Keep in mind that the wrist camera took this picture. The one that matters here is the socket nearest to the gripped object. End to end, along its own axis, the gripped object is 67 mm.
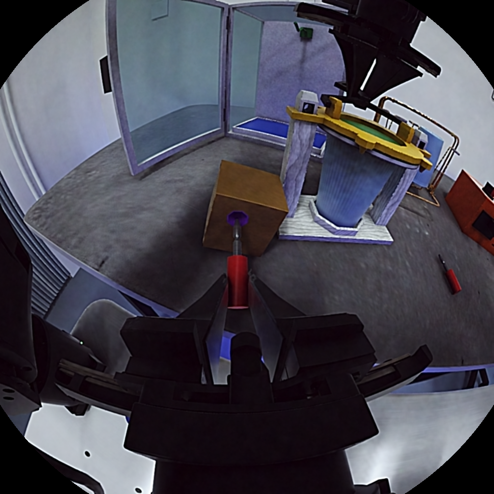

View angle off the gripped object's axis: 59°
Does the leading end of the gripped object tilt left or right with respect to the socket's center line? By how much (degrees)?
1° left
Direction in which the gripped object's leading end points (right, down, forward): [-0.03, -0.92, 0.39]
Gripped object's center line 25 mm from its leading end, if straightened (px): x=236, y=243
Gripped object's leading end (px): x=237, y=219
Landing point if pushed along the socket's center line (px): x=237, y=217
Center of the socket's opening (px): x=237, y=219
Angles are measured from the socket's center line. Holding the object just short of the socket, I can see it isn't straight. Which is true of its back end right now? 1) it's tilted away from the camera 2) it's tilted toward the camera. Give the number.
1
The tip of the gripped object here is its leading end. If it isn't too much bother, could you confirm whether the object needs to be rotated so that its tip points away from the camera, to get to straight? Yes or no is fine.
Yes
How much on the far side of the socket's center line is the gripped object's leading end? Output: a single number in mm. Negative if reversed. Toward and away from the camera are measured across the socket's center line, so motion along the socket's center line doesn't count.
-2
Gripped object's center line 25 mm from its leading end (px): x=237, y=249
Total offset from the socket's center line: 2 mm
